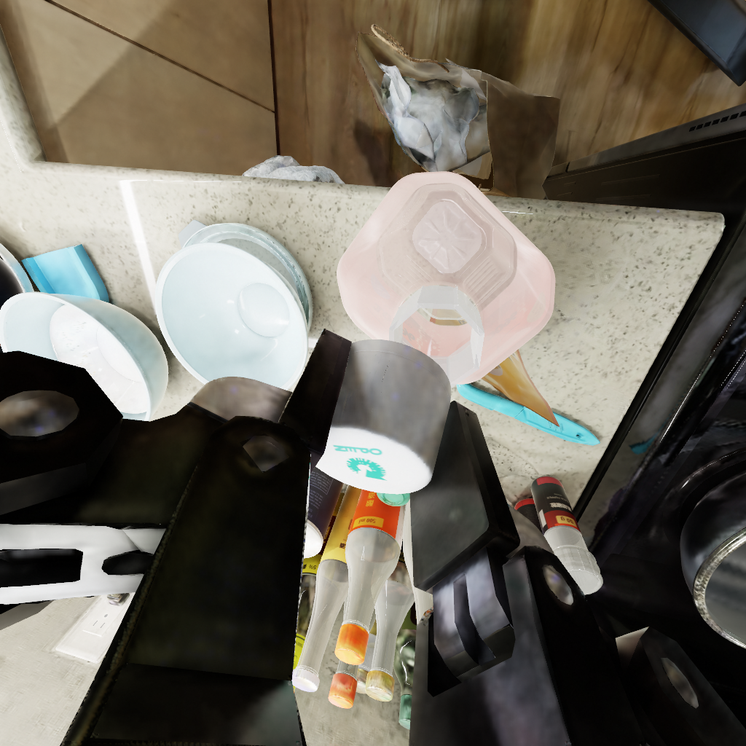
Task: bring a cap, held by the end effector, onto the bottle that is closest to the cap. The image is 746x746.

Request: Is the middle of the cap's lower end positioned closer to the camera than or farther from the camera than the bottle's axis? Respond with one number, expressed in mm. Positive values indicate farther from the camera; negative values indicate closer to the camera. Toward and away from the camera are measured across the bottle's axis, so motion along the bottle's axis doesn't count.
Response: +8.2
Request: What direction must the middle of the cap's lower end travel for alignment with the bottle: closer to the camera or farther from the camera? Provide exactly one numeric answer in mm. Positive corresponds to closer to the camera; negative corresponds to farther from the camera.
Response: +8.2
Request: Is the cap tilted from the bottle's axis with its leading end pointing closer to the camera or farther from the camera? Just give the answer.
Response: Closer
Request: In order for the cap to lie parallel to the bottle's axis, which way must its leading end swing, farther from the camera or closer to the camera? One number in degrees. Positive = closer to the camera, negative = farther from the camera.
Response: -20
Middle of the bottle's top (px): [434, 348]
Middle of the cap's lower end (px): [387, 385]
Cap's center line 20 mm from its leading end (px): [368, 452]
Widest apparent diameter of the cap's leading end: 125 px
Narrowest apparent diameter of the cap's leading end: 78 px
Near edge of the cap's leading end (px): [394, 340]
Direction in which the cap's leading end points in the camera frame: [0.25, -0.73, 0.64]
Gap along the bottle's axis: 11.4 mm
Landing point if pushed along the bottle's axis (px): [394, 366]
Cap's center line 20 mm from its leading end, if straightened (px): [372, 431]
